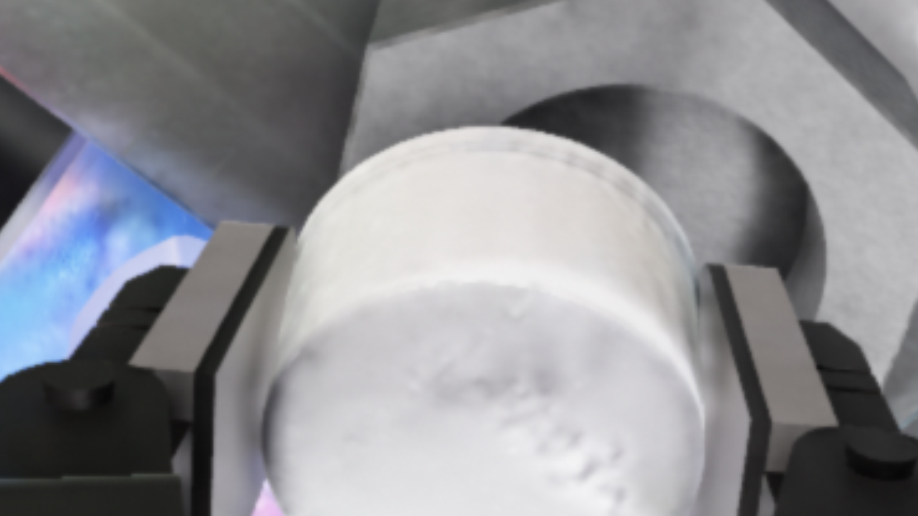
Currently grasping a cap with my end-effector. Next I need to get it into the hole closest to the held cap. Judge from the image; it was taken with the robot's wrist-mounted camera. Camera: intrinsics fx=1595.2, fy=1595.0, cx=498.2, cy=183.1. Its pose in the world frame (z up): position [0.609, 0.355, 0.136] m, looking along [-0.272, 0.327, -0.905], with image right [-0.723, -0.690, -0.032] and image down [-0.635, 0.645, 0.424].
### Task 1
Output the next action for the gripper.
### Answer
Swing the cap's back end 7° towards the camera, pivoting on its leading end. Shift the cap 13 mm right and 1 mm away from the camera. Then guide it straight in.
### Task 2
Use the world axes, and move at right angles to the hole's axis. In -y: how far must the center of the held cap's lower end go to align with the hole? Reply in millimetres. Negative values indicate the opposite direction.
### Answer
9
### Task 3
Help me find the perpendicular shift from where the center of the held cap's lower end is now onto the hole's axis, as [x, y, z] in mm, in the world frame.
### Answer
[-9.8, -8.7, 0.0]
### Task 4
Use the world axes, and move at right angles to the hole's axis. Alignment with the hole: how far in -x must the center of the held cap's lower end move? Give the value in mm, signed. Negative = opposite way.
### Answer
10
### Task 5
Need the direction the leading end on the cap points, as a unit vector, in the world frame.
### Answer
[0.08, -0.09, -0.99]
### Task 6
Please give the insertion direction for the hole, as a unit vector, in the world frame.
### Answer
[0.00, 0.00, -1.00]
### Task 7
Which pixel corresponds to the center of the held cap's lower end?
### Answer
x=493, y=303
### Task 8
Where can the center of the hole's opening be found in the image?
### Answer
x=622, y=272
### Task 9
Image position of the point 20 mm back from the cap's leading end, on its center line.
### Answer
x=484, y=437
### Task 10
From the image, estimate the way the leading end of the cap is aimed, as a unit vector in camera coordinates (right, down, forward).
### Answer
[0.04, -0.53, 0.85]
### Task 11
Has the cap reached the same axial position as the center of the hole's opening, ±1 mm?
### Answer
No
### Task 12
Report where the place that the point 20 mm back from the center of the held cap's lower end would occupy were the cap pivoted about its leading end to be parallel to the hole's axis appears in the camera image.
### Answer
x=485, y=415
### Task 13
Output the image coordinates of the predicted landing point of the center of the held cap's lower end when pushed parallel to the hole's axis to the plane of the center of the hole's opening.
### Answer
x=496, y=266
